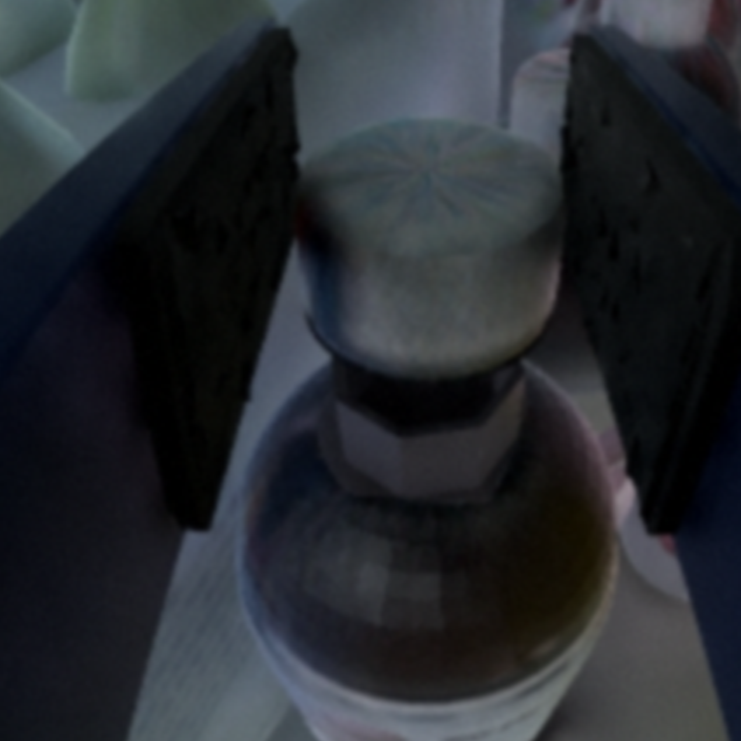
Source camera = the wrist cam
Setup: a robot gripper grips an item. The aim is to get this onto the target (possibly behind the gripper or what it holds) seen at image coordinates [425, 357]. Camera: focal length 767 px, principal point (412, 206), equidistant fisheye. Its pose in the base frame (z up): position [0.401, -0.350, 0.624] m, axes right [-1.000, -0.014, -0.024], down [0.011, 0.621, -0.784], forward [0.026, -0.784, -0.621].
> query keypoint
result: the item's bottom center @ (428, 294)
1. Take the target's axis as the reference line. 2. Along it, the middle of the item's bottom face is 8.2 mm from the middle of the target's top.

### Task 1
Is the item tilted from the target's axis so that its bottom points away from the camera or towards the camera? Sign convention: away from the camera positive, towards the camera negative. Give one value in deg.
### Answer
-5
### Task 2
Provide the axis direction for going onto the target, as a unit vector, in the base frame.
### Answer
[0.00, 0.00, -1.00]
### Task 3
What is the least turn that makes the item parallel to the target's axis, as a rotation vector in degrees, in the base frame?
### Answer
[-5, 1, 0]
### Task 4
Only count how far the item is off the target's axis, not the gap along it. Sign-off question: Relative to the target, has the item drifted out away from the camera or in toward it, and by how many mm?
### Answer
Out away from the camera, 3.6 mm
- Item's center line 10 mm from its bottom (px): (428, 230)
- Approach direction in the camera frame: [0.02, 0.78, 0.62]
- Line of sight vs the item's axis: 50°
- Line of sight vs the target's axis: 40°
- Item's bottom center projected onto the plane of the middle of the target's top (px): (428, 336)
